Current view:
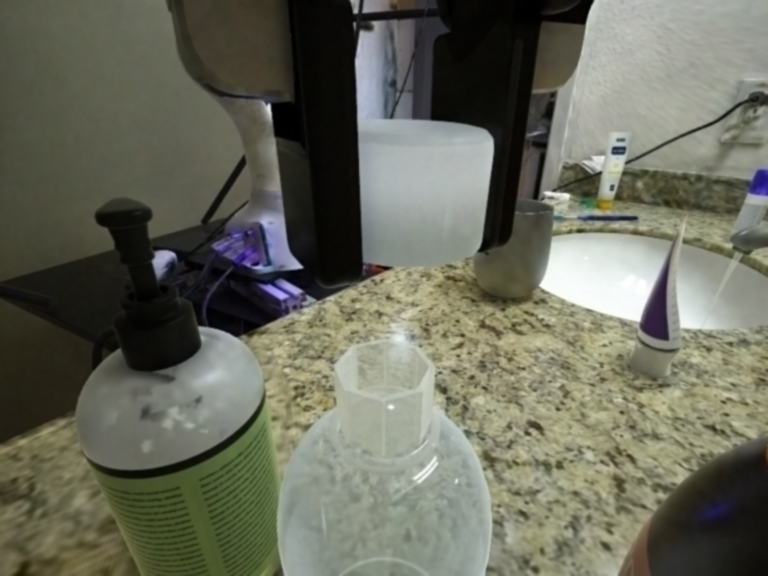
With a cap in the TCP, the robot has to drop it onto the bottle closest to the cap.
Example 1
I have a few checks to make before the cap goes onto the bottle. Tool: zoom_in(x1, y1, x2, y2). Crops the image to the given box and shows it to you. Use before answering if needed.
zoom_in(170, 100, 590, 520)
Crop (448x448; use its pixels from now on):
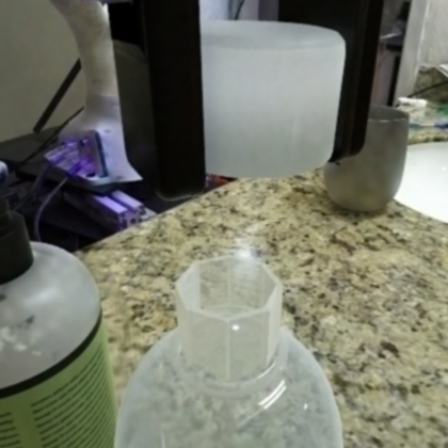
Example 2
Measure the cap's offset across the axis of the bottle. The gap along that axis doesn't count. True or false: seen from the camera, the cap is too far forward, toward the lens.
True
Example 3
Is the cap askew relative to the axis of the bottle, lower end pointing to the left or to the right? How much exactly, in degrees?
Left, 1°
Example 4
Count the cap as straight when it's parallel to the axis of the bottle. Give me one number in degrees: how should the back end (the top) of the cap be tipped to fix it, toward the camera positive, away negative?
-3°
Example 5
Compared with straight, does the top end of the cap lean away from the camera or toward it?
toward
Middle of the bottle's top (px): x=229, y=284
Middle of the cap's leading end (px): x=249, y=144
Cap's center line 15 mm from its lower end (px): x=253, y=56
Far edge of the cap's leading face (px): x=247, y=119
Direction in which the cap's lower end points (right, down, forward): [-0.02, 0.88, 0.48]
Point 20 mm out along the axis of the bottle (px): x=229, y=201
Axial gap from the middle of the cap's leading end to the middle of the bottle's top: 32.7 mm
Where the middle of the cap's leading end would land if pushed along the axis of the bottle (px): x=245, y=292
